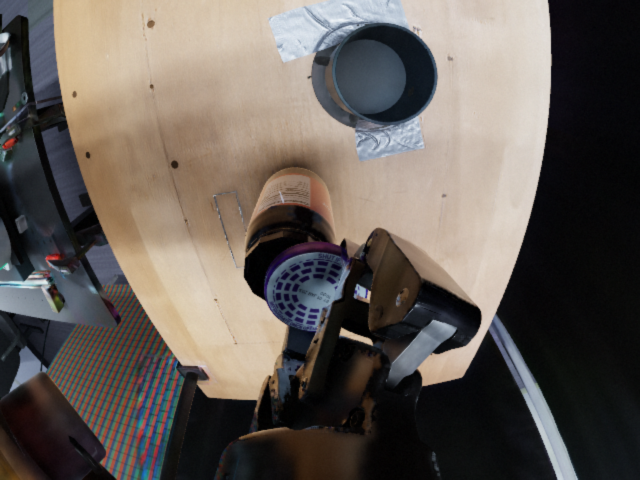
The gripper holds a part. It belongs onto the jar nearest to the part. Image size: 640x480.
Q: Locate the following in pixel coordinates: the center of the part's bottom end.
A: (316, 286)
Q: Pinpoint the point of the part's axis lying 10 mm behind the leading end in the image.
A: (316, 296)
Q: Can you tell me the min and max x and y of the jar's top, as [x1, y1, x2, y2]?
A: [243, 237, 333, 307]
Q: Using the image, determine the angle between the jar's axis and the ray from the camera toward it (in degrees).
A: 40
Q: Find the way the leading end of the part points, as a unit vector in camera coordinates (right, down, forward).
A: [-0.04, -0.44, 0.90]
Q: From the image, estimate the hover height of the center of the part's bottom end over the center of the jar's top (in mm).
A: 6.6
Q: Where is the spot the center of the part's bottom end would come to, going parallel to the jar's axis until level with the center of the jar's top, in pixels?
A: (315, 280)
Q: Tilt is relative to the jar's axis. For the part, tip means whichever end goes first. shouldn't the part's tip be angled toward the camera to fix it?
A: yes
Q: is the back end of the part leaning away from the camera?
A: no
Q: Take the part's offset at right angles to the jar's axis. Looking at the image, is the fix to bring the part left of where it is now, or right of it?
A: The fix is to bring it left.
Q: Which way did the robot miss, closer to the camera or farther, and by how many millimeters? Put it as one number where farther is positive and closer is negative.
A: +2.9 mm
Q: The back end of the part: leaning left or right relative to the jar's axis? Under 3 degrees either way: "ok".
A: ok
